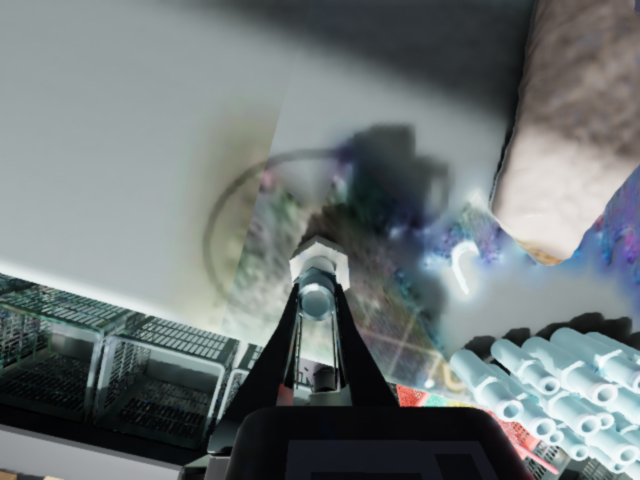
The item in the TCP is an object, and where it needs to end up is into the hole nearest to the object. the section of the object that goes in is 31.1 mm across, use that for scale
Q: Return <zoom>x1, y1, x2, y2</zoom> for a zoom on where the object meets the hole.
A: <zoom>260, 220, 360, 320</zoom>
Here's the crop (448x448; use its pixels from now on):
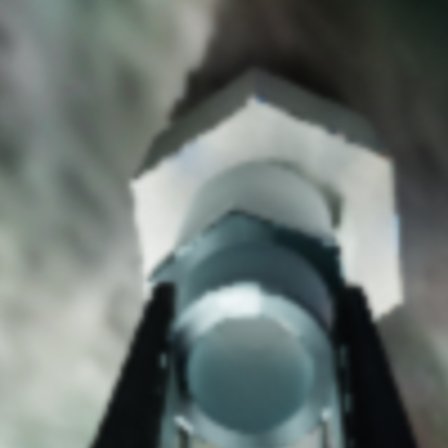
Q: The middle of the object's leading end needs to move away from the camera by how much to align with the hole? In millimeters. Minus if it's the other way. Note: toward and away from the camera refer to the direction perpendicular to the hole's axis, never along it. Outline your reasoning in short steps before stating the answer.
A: Leading end at (256, 236), hole at (269, 243)
Gap along the axis ≈ 0.6 mm
Pushed straight in, it lands at (256, 235)
Its miss has a component of 8.3 px closer to the camera
Scale that way ≈ 4.67 px/mm
Offset = 8.3 / 4.67 = 1.8 mm
Final answer: 1.8
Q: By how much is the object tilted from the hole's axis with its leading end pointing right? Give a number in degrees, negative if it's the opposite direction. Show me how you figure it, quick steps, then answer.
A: Leading end at (256, 236)
50 mm back along its center line: (252, 340)
If it were straight, that would be at (258, 343)
The difference has a component of 6.5 px left
At about 6.66 px/mm, that's 6.5 / 6.66 = 1.0 mm
Its tail end leans asin(1.0 / 50) = 1° that way, so its leading end points right
Final answer: 1
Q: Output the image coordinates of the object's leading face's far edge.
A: (259, 309)
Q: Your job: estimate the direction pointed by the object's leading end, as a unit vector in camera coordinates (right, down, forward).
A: [0.00, -0.15, 0.99]
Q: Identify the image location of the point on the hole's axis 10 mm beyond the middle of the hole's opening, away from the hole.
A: (270, 260)
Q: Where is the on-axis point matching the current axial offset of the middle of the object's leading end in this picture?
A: (269, 244)
